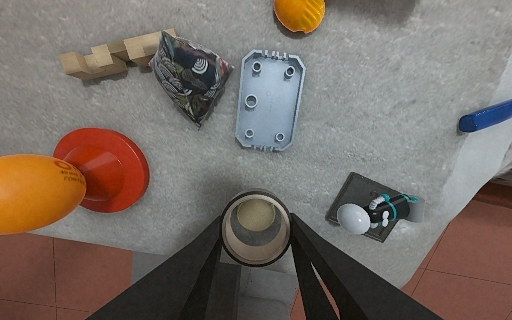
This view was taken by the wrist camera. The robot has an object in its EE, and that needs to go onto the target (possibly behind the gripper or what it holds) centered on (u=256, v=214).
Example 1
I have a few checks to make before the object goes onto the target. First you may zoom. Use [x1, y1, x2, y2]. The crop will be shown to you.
[210, 140, 310, 240]
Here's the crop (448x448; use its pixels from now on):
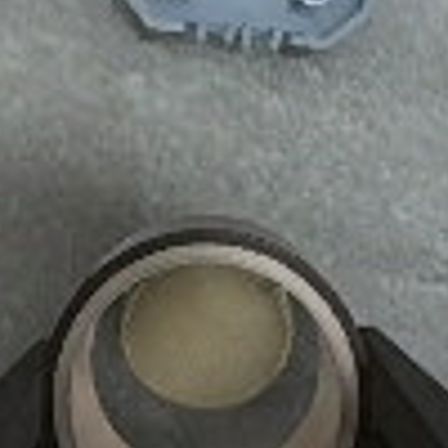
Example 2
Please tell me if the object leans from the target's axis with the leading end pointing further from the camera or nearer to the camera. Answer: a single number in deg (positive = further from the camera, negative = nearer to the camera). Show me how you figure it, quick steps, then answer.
If it were straight, the object would be seen about 33° from end-on
It's seen about 19° from end-on
Its tail end leans 33 - 19 = 14° nearer to the camera, so its leading end points further from the camera
Final answer: 14
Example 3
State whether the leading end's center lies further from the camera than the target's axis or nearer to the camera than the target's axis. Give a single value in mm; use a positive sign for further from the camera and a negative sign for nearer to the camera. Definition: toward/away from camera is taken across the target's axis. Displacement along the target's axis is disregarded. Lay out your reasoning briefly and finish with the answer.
Leading end at (205, 357), target at (206, 335)
Gap along the axis ≈ 7.6 mm
Pushed straight on, it lands at (205, 333)
Its miss has a component of 2.5 px nearer to the camera
Scale that way ≈ 4.99 px/mm
Offset = 2.5 / 4.99 = 0.5 mm
Final answer: -0.5
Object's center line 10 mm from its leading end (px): (206, 380)
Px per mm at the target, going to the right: 5.5
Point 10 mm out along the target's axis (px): (207, 369)
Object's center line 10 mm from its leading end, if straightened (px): (206, 395)
